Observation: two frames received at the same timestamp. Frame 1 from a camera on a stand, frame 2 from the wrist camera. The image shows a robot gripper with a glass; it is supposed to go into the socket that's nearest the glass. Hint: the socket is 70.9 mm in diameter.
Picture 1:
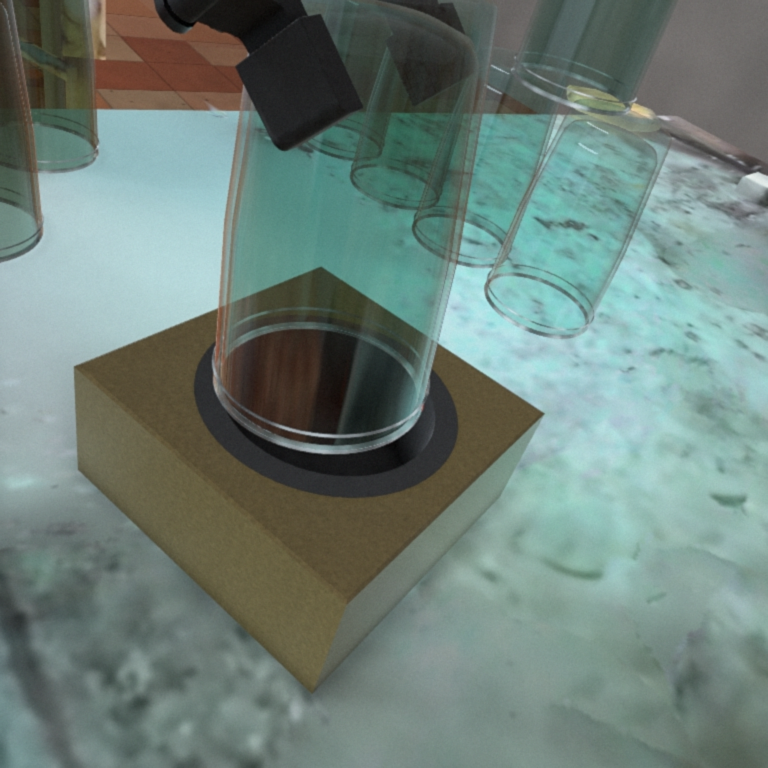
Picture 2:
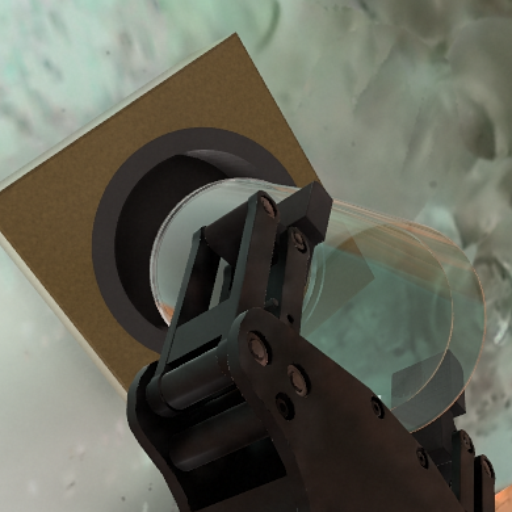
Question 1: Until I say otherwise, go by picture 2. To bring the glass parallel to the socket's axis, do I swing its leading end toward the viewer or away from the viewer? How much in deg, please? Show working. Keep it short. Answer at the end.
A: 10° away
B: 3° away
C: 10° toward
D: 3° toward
If it were straight, the glass would be seen about 24° from end-on
It's seen about 21° from end-on
Its back end leans 24 - 21 = 3° toward the viewer, so its leading end points away from the viewer
So: D
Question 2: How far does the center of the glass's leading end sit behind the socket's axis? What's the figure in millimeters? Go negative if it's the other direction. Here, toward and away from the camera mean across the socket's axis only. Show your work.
Picture 2: leading end at (236, 268), socket at (208, 247)
Picture 1: leading end at (320, 383), socket at (331, 394)
Let g be the gap along the axis, d the offset away from picture 2's camera, and s the offset downward in picture 2
s ≈ 5.7 mm
In picture 2 it looks 11.0 mm out along the axis: 0.38 g + 0.93 d - 0.03 s = 11.0
In picture 1 it looks 2.4 mm out along the axis: 0.76 g - 0.63 d - 0.14 s = 2.4
Solving: g = 10.6 mm, d = 7.7 mm
So: +7.7
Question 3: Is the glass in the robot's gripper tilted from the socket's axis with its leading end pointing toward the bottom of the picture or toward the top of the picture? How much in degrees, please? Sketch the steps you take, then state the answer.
Leading end at (236, 268)
50 mm back along its center line: (291, 291)
If it were straight, that would be at (302, 282)
The difference has a component of 10.7 px toward the bottom of the picture
At about 3.29 px/mm, that's 10.7 / 3.29 = 3.3 mm
Its back end leans asin(3.3 / 50) = 4° that way, so its leading end points toward the top of the picture
So: 4° up
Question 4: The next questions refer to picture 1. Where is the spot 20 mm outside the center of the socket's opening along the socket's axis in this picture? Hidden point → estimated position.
(344, 346)
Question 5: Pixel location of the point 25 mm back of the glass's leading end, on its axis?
(331, 313)
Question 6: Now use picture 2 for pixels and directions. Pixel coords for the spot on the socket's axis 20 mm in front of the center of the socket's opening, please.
(230, 250)
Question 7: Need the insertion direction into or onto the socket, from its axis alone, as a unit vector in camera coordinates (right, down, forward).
[-0.45, -0.14, 0.88]
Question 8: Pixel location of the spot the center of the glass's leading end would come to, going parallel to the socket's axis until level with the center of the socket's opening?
(224, 265)
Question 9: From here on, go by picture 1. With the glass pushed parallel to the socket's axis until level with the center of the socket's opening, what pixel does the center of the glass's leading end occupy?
(314, 408)
